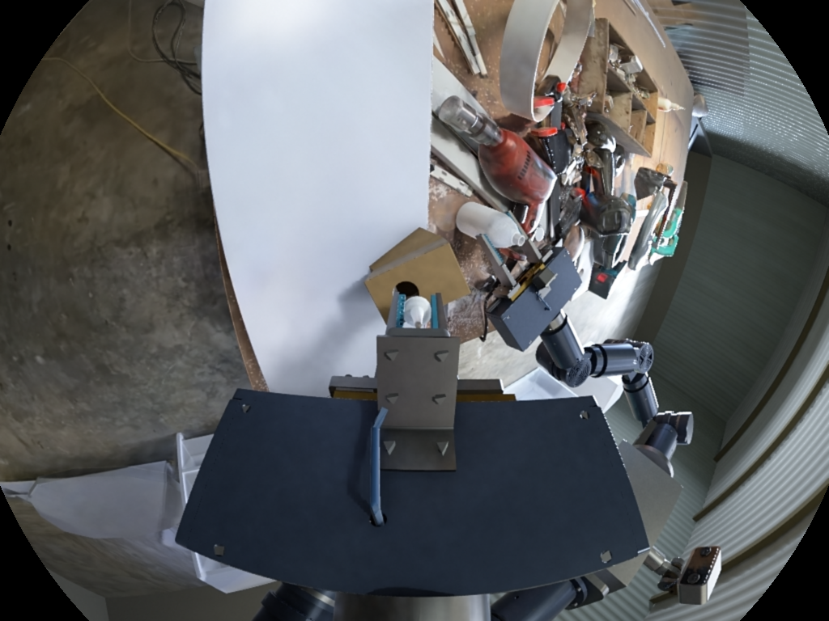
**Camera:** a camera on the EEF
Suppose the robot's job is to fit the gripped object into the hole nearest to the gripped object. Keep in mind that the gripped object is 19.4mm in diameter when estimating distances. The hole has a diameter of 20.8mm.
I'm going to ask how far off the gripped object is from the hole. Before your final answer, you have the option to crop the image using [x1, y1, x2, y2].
[360, 260, 470, 370]
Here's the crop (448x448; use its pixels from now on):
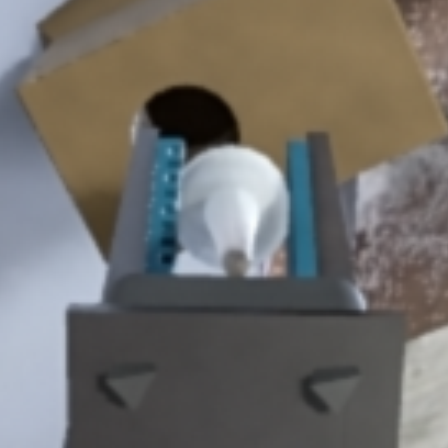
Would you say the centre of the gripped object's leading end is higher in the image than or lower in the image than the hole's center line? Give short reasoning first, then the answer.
Leading end at (230, 203), hole at (186, 137)
Gap along the axis ≈ 33.1 mm
Pushed straight in, it lands at (231, 153)
Its miss has a component of 15.5 px toward the bottom of the picture
Scale that way ≈ 5.01 px/mm
Offset = 15.5 / 5.01 = 3.1 mm
Final answer: lower
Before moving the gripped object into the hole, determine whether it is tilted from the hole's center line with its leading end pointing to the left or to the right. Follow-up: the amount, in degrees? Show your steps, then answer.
Leading end at (230, 203)
50 mm back along its center line: (234, 241)
If it were straight, that would be at (227, 316)
The difference has a component of 6.0 px to the right
At about 7.7 px/mm, that's 6.0 / 7.7 = 0.8 mm
Its rear end leans asin(0.8 / 50) = 1° that way, so its leading end points to the left
Final answer: left, 1°
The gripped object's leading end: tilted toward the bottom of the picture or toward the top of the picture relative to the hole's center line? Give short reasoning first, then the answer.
Leading end at (230, 203)
50 mm back along its center line: (234, 241)
If it were straight, that would be at (227, 316)
The difference has a component of 72.9 px toward the top of the picture
At about 7.2 px/mm, that's 72.9 / 7.2 = 10.1 mm
Its rear end leans asin(10.1 / 50) = 12° that way, so its leading end points toward the bottom of the picture
Final answer: down
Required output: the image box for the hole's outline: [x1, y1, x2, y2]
[132, 84, 240, 189]
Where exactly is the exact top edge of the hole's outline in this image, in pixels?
(185, 84)
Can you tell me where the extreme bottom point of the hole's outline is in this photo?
(186, 189)
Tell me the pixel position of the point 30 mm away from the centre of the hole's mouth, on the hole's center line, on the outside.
(179, 180)
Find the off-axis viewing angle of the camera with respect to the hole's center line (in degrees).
14°
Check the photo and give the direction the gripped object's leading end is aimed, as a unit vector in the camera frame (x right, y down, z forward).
[0.00, -0.10, 1.00]
